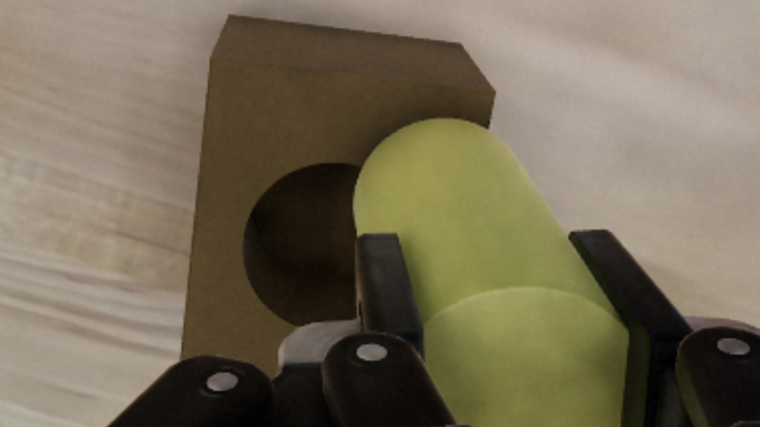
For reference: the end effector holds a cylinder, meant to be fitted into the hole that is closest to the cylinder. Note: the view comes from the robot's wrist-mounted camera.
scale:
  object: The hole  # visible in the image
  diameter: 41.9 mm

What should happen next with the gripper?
Move the cylinder 24.8 mm left and 8.2 mm to the far side. Then push it straight in.
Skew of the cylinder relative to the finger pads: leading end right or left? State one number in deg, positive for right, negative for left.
0
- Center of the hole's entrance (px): (333, 250)
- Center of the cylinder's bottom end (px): (439, 202)
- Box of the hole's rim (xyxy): [242, 162, 426, 334]
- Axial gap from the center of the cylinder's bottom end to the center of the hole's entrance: 3.3 mm
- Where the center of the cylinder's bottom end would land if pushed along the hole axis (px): (437, 197)
